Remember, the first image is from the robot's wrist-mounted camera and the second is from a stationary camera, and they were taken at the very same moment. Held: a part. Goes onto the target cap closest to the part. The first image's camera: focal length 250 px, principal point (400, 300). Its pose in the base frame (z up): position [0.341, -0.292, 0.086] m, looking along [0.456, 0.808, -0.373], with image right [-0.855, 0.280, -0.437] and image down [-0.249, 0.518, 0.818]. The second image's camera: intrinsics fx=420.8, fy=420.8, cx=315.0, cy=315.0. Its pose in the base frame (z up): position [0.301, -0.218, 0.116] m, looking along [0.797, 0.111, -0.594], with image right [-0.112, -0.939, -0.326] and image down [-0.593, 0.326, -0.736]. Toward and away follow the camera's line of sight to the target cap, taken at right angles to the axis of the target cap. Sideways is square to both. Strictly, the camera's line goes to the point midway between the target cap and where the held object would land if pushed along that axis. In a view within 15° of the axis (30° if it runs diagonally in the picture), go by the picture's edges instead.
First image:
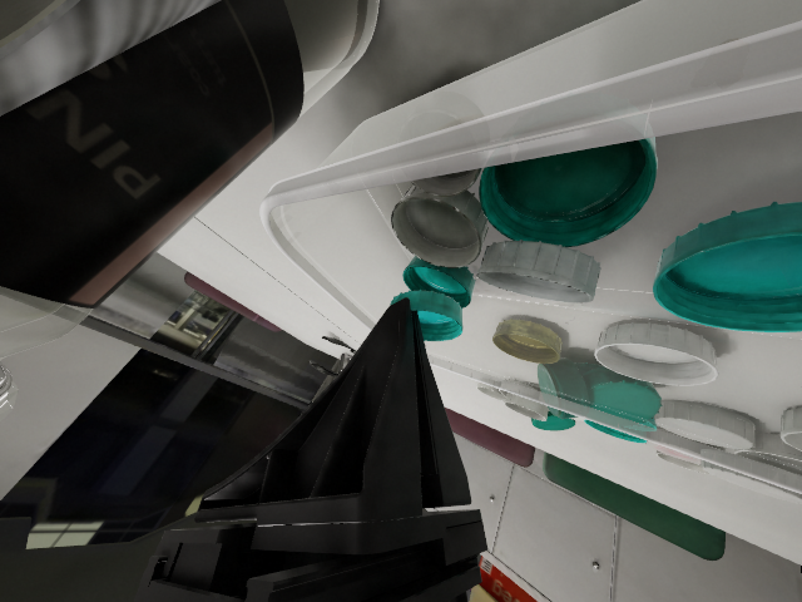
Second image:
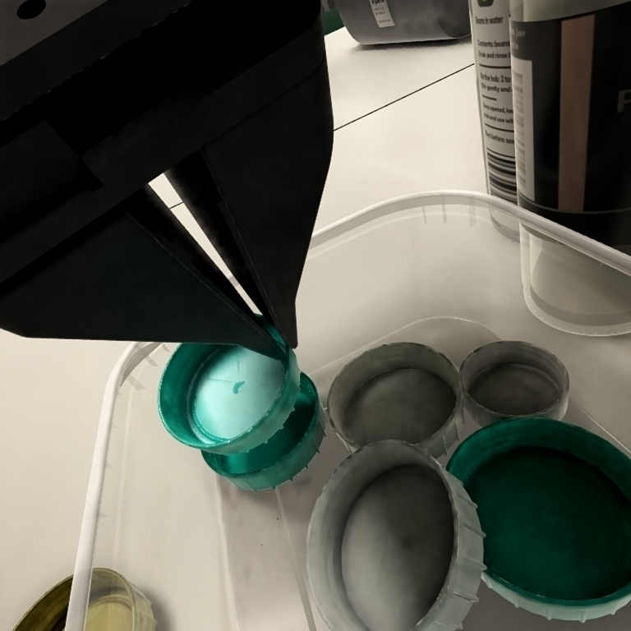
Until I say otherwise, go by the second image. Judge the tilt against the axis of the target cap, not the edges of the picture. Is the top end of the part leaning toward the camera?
Yes
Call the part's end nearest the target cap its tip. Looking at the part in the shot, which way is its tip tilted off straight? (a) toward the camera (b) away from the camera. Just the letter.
b
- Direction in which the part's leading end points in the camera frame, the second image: [0.30, 0.52, 0.80]
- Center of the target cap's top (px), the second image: (258, 415)
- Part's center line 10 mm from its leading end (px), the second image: (225, 376)
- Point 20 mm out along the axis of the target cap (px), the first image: (420, 318)
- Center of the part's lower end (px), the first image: (426, 307)
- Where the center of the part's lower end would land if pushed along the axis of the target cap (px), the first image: (434, 289)
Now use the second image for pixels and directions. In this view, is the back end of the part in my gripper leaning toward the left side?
Yes
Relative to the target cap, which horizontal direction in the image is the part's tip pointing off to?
Right
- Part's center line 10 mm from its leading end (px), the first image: (424, 324)
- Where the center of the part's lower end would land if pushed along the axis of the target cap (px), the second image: (257, 414)
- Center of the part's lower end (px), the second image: (240, 389)
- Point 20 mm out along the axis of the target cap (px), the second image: (230, 374)
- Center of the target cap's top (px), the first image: (435, 289)
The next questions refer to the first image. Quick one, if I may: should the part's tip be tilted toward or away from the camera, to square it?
Toward
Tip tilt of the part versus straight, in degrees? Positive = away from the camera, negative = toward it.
+5°
